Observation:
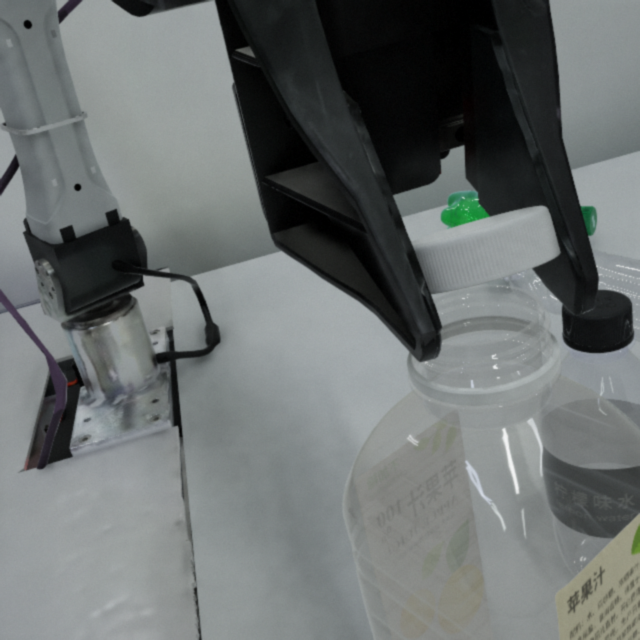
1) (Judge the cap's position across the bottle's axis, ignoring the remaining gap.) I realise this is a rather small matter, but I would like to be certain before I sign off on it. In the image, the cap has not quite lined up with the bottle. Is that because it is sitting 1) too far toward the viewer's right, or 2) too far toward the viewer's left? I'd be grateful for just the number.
1

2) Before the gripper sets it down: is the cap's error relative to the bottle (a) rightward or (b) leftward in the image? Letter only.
a

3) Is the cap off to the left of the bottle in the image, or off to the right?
It's off to the right.

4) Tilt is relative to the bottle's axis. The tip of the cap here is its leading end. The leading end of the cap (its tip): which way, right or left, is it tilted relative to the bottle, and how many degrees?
Right, 8°

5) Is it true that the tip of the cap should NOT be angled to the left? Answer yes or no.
no

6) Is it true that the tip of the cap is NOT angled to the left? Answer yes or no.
yes

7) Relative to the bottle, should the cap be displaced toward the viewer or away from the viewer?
Toward the viewer

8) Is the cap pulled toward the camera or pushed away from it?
pushed

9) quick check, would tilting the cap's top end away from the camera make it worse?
yes

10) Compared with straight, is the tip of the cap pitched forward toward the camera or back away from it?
The tip is pitched forward toward the camera.

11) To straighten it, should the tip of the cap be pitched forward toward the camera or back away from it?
The tip should be pitched back away from the camera.
